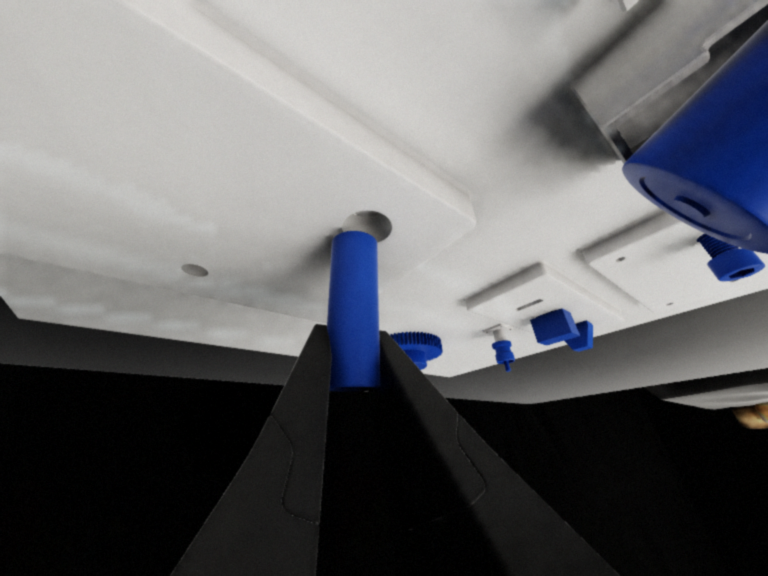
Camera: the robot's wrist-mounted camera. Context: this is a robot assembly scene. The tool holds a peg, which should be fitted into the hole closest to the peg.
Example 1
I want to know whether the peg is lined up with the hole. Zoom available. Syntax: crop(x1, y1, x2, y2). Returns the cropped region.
crop(200, 190, 510, 500)
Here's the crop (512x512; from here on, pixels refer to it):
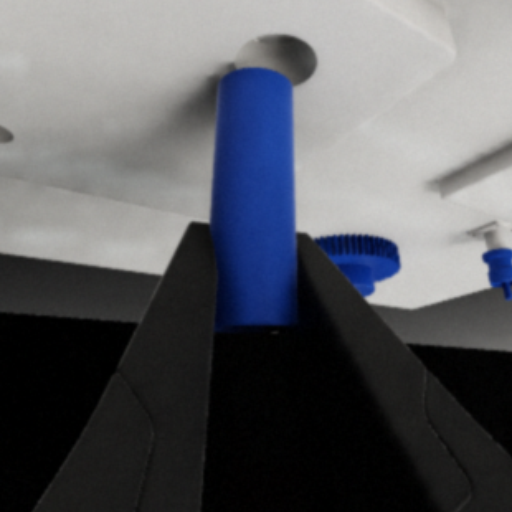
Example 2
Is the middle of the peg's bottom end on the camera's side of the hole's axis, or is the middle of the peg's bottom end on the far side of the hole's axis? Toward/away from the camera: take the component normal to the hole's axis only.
Far side
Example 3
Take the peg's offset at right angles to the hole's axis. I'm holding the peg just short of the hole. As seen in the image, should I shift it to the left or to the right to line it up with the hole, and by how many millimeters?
To the right, 4.4 mm
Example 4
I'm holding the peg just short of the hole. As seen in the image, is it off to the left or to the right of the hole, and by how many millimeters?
To the left, 4.4 mm
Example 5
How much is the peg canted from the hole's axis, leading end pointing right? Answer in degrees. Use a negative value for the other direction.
1
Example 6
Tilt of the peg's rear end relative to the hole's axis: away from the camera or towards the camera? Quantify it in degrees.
5° away
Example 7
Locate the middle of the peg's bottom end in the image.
(255,88)
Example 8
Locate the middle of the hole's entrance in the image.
(276,64)
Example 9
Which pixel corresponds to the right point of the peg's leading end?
(293,88)
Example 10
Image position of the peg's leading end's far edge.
(256,107)
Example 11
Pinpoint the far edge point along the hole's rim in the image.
(275,90)
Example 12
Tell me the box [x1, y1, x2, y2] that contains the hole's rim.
[235, 34, 316, 89]
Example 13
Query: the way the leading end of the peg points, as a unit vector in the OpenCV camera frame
[-0.03, -0.91, 0.42]
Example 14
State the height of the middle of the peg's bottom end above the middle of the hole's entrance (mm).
1.8
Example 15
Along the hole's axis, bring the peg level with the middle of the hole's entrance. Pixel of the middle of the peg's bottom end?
(255,81)
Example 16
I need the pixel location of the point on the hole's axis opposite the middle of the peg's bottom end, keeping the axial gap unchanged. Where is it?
(276,71)
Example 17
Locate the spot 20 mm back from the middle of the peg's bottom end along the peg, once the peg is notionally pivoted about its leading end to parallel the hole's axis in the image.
(255,169)
